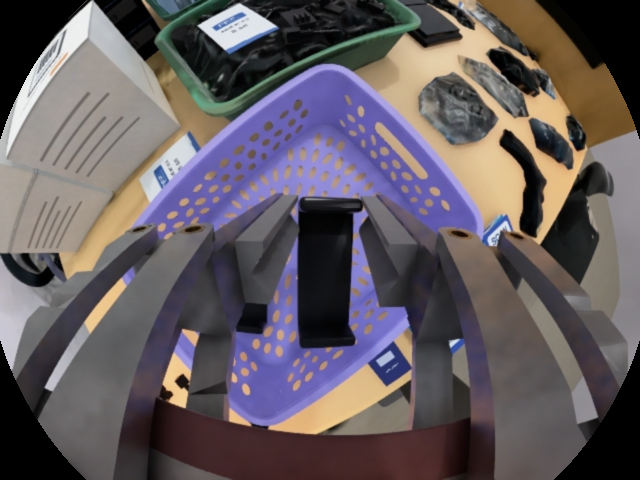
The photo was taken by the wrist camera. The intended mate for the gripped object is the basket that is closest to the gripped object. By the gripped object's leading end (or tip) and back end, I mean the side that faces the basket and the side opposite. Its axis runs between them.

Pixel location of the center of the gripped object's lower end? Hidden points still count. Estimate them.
(324, 269)
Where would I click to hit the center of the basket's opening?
(290, 245)
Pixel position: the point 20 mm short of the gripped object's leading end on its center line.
(330, 278)
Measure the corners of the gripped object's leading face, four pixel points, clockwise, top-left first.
(298, 199), (352, 201), (346, 328), (297, 330)
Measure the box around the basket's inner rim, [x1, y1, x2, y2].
[116, 63, 484, 426]
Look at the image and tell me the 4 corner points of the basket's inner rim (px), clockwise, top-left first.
(116, 258), (331, 63), (484, 228), (261, 426)
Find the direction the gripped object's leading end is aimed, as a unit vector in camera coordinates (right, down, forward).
[-0.12, -0.09, 0.99]
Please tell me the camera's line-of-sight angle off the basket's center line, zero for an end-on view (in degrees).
5°
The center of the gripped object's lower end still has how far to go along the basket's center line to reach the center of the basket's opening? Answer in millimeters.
Unclear from nearly end-on: probably 1 to 16 mm. A look from the side would settle it.
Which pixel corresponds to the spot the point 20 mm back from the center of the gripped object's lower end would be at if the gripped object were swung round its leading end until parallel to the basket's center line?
(326, 273)
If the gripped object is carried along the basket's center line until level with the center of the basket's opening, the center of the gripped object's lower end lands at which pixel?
(323, 267)
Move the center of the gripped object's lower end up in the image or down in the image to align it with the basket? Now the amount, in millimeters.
up, 13.3 mm
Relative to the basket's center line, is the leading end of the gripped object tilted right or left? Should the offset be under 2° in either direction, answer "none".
left
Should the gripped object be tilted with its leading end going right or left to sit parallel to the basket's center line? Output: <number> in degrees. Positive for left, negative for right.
-5
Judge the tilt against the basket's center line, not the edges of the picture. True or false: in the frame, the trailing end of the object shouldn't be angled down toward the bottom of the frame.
True
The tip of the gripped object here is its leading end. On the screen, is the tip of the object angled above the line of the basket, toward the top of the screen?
Yes
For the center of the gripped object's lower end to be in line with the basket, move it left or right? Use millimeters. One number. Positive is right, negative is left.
-19.5
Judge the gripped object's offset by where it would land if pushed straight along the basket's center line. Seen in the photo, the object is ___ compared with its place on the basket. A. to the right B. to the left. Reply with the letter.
A
